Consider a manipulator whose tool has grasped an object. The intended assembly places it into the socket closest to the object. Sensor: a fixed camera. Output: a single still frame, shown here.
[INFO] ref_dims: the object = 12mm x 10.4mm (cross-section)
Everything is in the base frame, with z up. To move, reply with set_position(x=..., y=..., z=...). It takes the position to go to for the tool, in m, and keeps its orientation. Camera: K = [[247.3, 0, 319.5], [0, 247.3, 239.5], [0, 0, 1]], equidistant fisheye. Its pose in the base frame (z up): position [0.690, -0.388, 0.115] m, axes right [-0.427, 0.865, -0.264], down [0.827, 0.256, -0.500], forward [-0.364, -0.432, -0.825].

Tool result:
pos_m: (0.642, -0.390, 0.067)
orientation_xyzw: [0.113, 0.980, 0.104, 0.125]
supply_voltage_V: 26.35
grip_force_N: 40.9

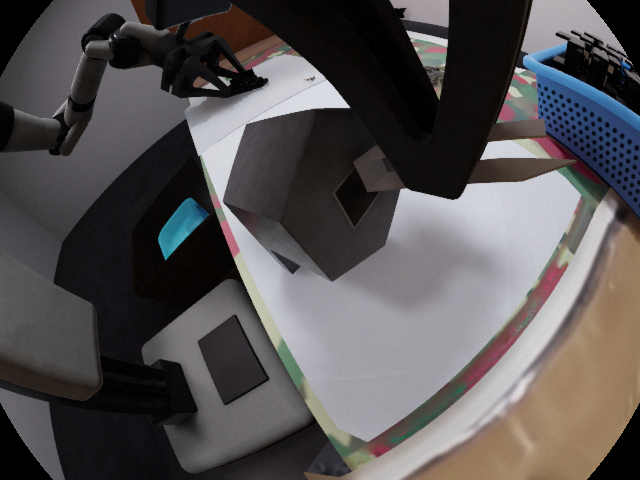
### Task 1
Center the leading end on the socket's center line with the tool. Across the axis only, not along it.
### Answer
set_position(x=0.648, y=-0.390, z=0.062)

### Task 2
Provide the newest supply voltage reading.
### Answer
26.35 V

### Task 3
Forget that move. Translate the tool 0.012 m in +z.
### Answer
set_position(x=0.642, y=-0.390, z=0.079)
